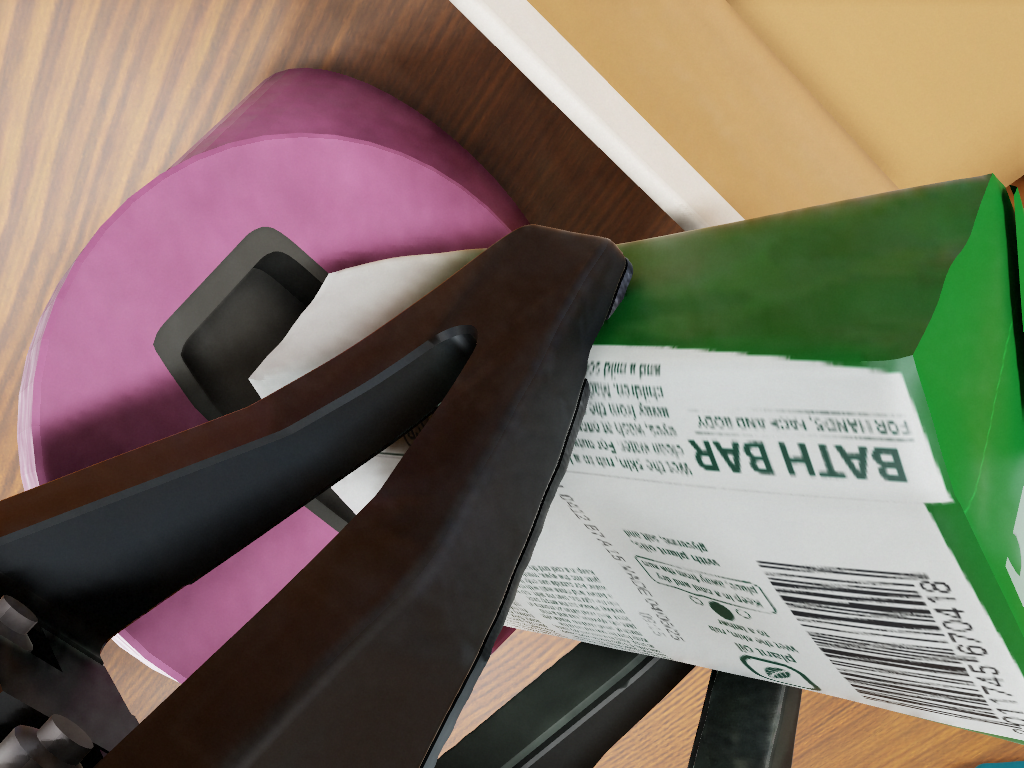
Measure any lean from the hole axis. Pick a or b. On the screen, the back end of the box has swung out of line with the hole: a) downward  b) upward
a

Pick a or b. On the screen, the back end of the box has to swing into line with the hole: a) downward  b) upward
b

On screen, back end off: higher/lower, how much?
Lower, 8°

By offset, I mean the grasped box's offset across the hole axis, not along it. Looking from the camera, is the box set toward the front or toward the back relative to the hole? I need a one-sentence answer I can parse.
It is set toward the front.

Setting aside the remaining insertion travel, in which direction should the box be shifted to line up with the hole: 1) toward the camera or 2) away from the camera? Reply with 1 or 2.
2

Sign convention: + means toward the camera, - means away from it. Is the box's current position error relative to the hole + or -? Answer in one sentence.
The error is +.

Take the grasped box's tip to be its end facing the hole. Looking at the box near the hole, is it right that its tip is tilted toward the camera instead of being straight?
Yes

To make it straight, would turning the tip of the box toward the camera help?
No

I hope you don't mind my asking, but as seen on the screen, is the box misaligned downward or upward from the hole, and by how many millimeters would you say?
Downward, 7.2 mm

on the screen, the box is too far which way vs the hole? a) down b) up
a

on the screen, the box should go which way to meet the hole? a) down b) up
b
